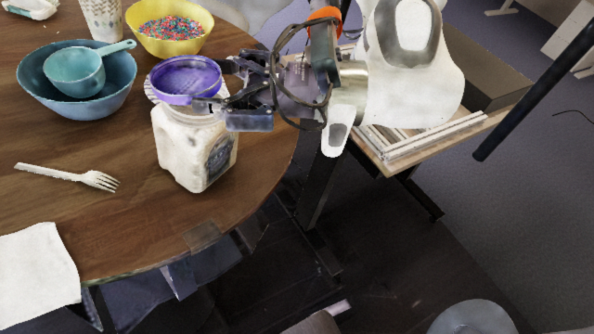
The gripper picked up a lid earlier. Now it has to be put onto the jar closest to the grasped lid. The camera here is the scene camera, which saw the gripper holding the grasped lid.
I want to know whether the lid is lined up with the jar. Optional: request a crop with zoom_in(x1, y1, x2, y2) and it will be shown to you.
zoom_in(120, 30, 260, 170)
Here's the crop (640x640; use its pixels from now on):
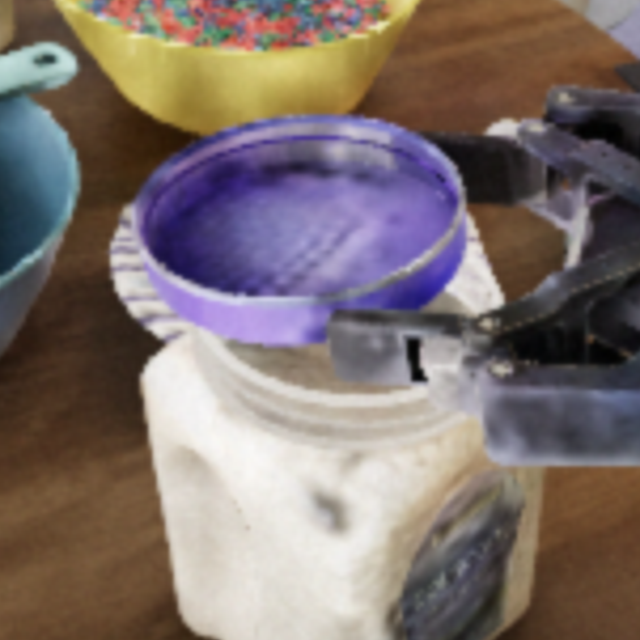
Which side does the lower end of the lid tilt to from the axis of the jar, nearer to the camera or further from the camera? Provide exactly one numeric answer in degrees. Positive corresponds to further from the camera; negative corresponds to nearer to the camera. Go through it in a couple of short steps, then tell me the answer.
Lower end at (310, 248)
10 mm back along its center line: (304, 220)
If it were straight, that would be at (309, 220)
The difference has a component of 0.9 px further from the camera
At about 2.14 px/mm, that's 0.9 / 2.14 = 0.4 mm
Its top leans asin(0.4 / 10) = 2° that way, so its lower end points nearer to the camera
Answer: -2
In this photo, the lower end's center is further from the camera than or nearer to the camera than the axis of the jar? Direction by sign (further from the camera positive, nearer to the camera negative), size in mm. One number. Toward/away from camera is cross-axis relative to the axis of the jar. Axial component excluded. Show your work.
Lower end at (310, 248), jar at (351, 296)
Gap along the axis ≈ 14.4 mm
Pushed straight on, it lands at (312, 287)
Its miss has a component of 8.0 px further from the camera
Scale that way ≈ 2.15 px/mm
Offset = 8.0 / 2.15 = 3.7 mm
Answer: +3.7
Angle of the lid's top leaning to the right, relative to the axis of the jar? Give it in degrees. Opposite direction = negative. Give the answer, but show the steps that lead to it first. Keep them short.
Lower end at (310, 248)
10 mm back along its center line: (304, 220)
If it were straight, that would be at (309, 220)
The difference has a component of 5.2 px to the left
At about 3.62 px/mm, that's 5.2 / 3.62 = 1.4 mm
Its top leans asin(1.4 / 10) = 8° that way, so its lower end points to the right
Answer: -8
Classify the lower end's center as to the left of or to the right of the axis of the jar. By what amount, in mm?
11.4 mm left
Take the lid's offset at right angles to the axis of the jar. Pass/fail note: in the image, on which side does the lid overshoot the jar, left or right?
Left
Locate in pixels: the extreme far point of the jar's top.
(348, 204)
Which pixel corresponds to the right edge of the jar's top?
(504, 301)
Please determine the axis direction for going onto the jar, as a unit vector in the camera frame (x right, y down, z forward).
[-0.21, 0.63, 0.75]
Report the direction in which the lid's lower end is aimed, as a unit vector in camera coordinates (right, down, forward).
[-0.06, 0.65, 0.76]
